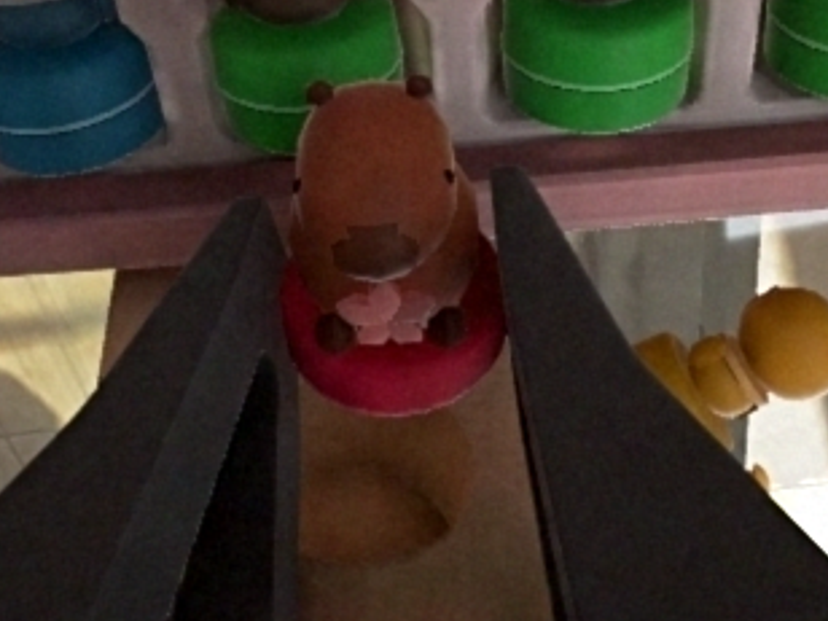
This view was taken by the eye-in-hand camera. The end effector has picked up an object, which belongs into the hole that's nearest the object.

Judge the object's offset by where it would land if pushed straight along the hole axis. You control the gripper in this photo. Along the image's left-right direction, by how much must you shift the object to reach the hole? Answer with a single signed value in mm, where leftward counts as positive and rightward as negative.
+2 mm
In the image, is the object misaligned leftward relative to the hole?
No
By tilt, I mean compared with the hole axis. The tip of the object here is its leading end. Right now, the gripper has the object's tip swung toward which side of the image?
Right
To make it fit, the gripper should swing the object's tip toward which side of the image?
Left
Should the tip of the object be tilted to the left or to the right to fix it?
The tip should be tilted to the left.
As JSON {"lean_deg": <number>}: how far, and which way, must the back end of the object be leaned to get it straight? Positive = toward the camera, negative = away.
{"lean_deg": -11}
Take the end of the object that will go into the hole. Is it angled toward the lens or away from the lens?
Away from the lens
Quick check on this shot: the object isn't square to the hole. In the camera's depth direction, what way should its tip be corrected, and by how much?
Toward the camera, 11°
